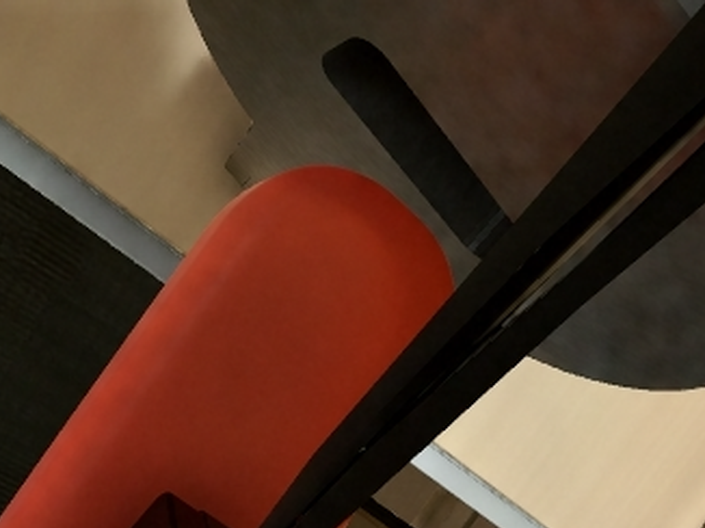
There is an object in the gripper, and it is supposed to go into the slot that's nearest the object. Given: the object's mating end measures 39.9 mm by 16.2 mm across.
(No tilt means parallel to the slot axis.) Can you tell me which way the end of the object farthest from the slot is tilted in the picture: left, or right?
Right
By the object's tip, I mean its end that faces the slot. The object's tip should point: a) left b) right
b
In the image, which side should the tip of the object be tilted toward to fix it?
Right
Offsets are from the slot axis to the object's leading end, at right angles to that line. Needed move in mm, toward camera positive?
-5.4 mm
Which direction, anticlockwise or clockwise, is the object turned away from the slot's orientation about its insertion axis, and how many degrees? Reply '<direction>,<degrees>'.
anticlockwise,2
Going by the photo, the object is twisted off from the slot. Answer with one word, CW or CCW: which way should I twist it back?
CW
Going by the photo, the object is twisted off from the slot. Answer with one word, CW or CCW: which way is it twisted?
CCW
